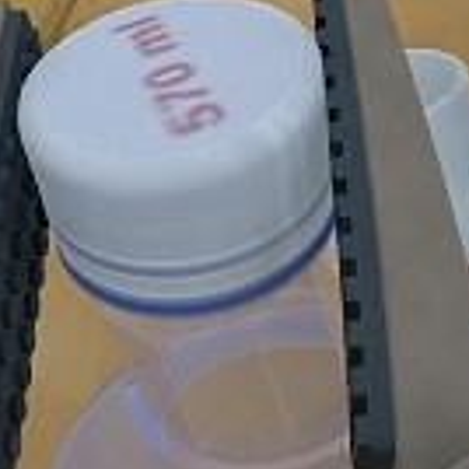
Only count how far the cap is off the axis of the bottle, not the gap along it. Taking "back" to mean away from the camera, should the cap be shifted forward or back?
forward
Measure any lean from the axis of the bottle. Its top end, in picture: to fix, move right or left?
left
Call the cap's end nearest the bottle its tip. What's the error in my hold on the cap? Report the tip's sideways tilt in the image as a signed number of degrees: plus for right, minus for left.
-6°
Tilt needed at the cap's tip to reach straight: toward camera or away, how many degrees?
Toward, 15°
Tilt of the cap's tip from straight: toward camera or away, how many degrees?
Away, 15°
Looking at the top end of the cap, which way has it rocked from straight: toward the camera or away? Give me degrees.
Toward the camera, 15°
